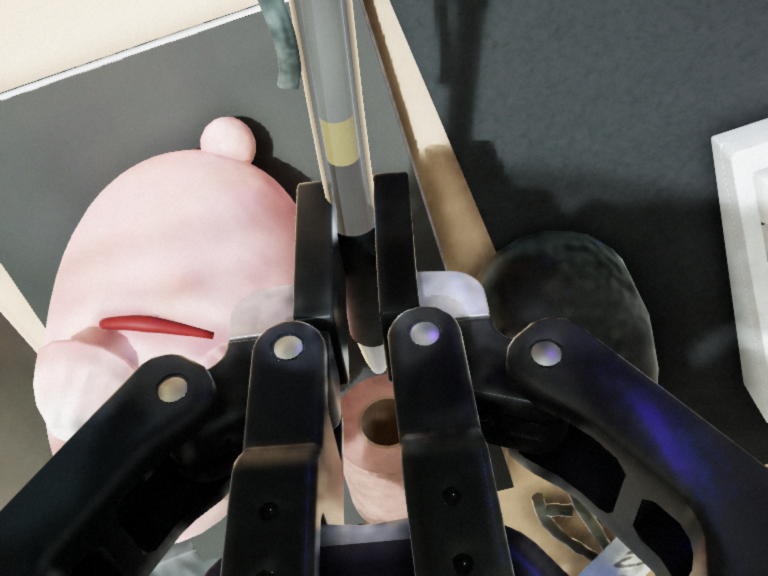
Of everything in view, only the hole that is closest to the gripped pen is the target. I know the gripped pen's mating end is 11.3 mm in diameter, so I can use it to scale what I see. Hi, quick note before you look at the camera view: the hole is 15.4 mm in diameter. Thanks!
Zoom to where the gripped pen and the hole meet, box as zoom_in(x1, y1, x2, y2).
zoom_in(250, 250, 540, 540)
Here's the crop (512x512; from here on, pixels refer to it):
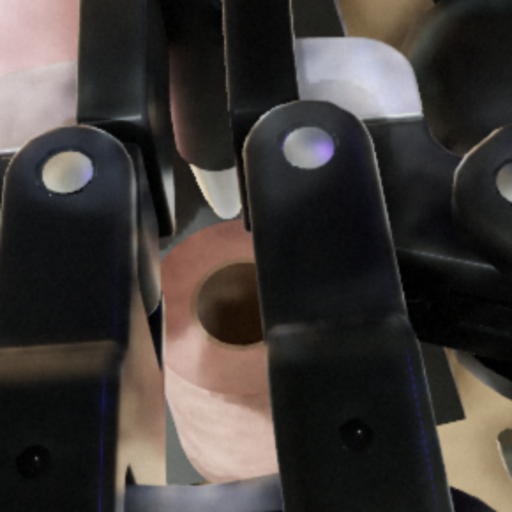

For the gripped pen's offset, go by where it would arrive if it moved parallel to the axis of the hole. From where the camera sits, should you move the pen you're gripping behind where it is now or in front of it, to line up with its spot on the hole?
Behind

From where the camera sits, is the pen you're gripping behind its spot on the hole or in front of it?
In front
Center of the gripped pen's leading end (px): [227, 208]
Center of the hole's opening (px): [242, 303]
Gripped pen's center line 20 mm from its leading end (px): [215, 127]
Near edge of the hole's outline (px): [250, 344]
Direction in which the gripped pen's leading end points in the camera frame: [0.08, 0.63, 0.77]
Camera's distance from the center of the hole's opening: 22.7 cm
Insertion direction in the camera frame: [0.10, 0.63, 0.77]
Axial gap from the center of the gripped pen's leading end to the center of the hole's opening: 30.8 mm
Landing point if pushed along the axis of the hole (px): [247, 310]
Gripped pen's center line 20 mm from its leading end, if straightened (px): [212, 128]
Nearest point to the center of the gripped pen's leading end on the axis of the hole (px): [222, 200]
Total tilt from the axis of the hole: 1°
